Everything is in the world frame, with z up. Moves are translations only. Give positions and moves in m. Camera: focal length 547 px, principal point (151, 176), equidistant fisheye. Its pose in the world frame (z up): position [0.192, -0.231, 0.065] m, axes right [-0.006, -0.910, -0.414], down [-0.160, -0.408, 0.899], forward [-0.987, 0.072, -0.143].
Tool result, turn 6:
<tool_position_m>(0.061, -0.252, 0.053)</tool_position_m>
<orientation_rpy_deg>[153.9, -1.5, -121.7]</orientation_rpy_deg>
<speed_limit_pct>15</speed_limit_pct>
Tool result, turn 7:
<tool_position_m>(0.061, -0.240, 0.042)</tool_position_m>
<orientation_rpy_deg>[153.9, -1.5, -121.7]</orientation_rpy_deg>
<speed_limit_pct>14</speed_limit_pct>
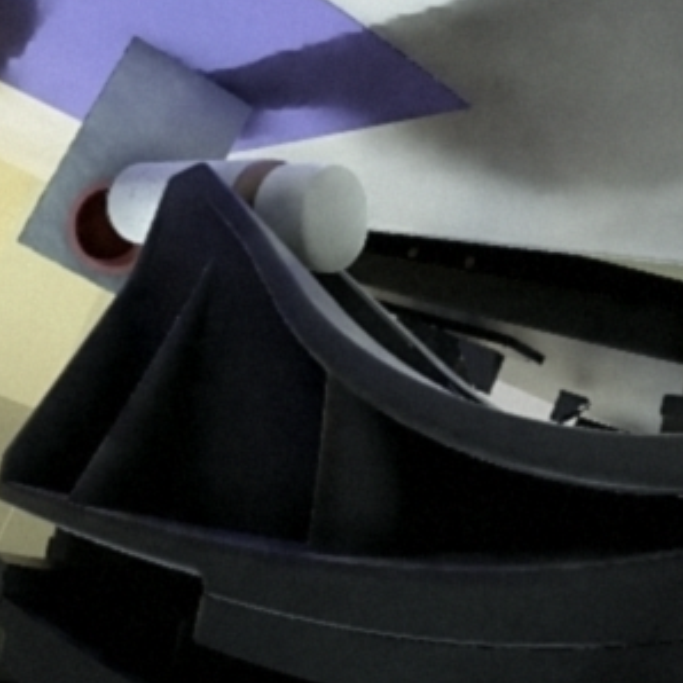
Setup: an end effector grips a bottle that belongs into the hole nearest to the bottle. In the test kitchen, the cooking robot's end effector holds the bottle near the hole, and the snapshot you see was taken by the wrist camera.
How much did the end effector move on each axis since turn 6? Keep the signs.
(0.000, 0.012, -0.011)
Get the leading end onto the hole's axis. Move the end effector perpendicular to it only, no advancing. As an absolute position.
(0.062, -0.237, 0.051)
